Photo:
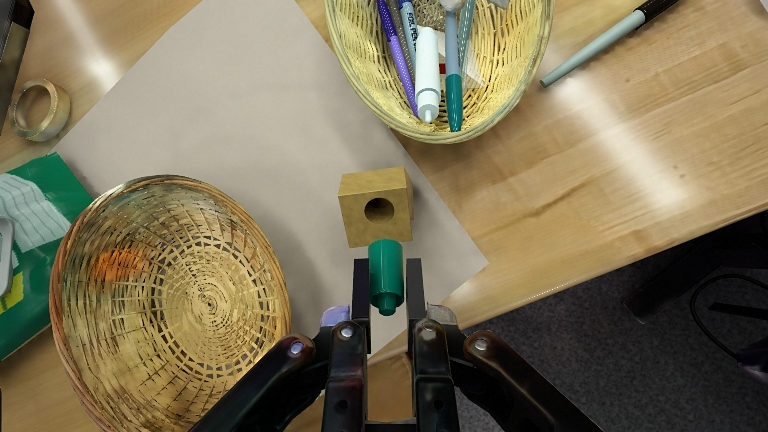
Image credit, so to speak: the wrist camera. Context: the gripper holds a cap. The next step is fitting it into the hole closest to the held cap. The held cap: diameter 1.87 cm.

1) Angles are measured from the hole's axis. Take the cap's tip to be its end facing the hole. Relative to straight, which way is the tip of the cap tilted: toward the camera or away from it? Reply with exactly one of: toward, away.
toward
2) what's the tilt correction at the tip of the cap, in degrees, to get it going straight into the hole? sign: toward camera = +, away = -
-17°
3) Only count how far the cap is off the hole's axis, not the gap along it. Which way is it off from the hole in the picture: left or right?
Right
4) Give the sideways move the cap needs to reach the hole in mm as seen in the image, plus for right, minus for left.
-3.2 mm
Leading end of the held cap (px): (385, 250)
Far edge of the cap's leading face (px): (385, 261)
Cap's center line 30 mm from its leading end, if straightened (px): (386, 288)
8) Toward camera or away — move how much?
4.0 mm away from the camera.
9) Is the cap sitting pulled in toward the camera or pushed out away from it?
Pulled in toward the camera, 4.0 mm.
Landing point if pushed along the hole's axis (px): (384, 205)
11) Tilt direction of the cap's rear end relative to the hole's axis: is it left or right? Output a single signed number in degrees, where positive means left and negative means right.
0
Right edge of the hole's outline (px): (394, 210)
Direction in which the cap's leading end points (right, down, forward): [-0.02, -0.73, 0.69]
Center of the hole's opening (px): (379, 211)
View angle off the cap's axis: 52 degrees
